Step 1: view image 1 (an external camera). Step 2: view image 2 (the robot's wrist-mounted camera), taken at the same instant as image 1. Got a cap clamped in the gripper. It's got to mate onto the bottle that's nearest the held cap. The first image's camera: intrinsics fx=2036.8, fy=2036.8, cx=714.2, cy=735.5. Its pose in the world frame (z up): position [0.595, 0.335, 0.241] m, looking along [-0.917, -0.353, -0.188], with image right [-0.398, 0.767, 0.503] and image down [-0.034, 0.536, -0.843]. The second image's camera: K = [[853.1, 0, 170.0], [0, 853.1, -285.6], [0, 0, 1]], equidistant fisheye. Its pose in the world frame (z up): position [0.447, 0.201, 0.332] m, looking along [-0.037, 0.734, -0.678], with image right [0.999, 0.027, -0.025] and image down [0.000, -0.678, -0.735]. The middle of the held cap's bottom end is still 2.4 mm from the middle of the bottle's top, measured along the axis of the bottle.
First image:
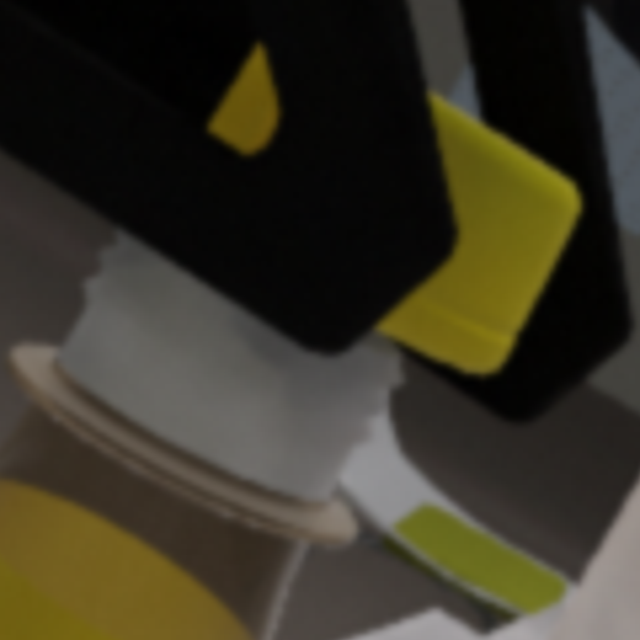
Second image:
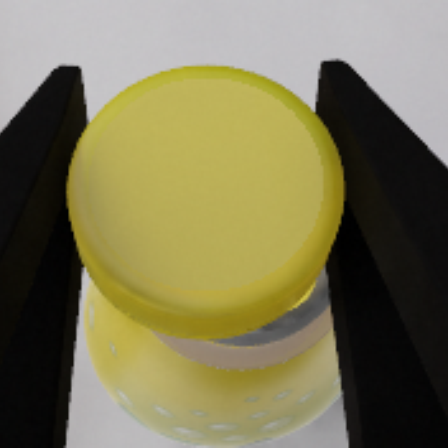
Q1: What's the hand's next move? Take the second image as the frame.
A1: Move the cap 5.5 mm right and 2.1 mm down in the image. Then guide it straight on.
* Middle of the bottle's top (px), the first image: [272, 282]
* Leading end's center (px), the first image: [338, 283]
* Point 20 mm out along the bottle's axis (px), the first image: [383, 69]
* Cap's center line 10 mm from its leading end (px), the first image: [394, 182]
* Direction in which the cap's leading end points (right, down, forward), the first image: [-0.52, 0.83, 0.20]
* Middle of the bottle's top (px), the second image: [248, 239]
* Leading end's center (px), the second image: [204, 221]
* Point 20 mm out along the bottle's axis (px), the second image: [258, 201]
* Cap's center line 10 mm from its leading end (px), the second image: [205, 200]
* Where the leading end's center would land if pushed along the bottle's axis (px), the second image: [203, 225]
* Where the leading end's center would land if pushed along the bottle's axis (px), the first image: [325, 307]
